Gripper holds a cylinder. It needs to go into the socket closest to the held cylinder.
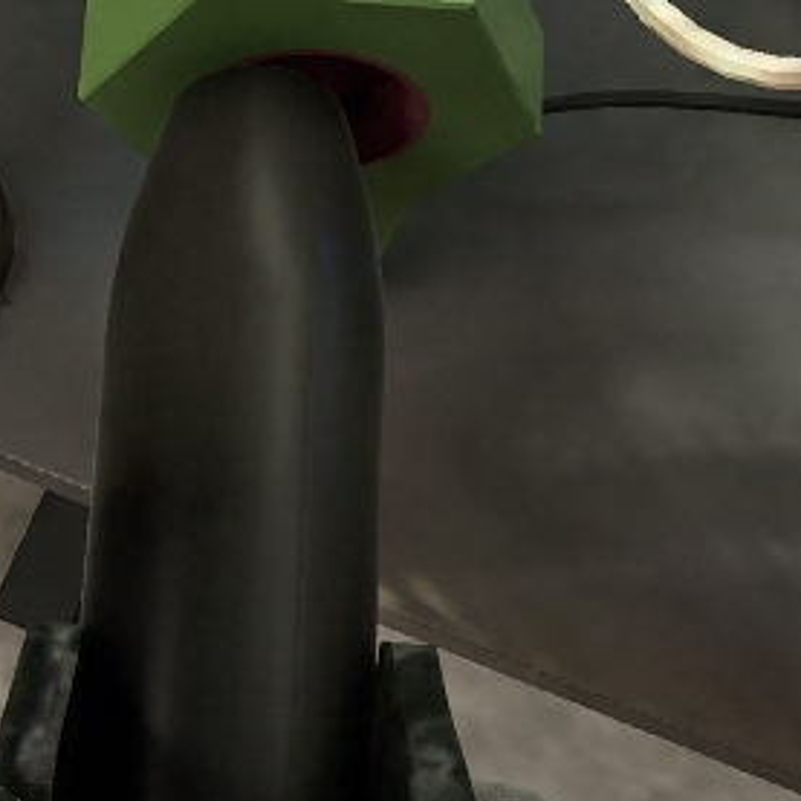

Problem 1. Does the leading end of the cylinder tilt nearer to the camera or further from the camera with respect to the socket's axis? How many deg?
1 degree further
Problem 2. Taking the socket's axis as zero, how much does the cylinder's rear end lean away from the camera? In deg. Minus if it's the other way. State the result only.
-1
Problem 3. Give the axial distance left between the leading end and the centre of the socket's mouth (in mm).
2.0
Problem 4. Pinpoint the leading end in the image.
[257, 108]
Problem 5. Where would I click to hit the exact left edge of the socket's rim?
[197, 113]
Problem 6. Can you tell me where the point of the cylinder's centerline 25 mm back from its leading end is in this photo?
[248, 268]
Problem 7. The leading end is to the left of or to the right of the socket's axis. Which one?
left
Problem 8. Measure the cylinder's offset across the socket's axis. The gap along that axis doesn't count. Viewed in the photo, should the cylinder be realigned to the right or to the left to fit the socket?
Right
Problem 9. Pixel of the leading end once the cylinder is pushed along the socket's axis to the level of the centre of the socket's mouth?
[258, 95]
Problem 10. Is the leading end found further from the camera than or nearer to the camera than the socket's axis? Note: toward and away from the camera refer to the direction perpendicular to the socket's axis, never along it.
nearer
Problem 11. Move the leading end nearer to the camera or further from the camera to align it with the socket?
further
